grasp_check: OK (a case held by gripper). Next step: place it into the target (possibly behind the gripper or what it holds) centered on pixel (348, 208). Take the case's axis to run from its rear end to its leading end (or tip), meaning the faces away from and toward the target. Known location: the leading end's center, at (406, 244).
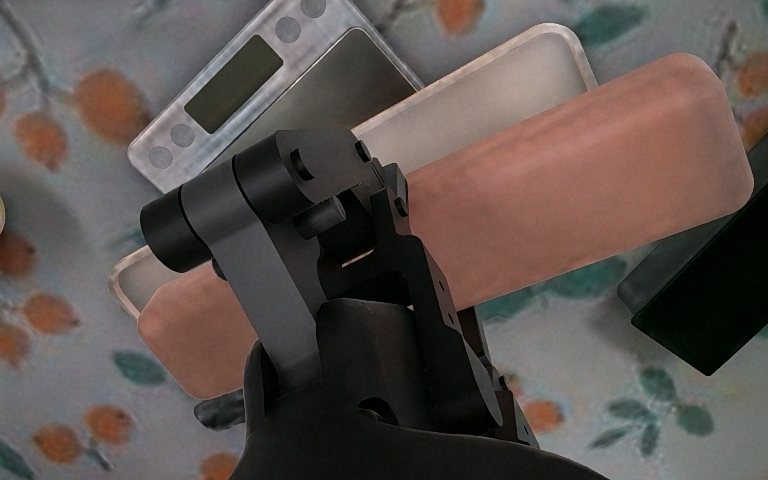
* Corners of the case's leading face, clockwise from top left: (144, 293), (700, 40), (746, 180), (213, 378)
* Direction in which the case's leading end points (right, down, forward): [0.15, -0.48, 0.86]
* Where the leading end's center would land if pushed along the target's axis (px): (398, 203)

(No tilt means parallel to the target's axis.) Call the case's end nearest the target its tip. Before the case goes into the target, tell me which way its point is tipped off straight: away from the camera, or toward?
Toward

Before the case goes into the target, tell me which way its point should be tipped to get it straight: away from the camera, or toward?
Away

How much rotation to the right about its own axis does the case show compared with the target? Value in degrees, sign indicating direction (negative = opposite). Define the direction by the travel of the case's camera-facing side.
0

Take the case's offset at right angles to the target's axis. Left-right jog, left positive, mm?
20 mm

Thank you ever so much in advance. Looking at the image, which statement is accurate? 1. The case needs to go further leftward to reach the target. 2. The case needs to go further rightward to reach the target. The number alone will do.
1

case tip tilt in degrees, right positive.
11
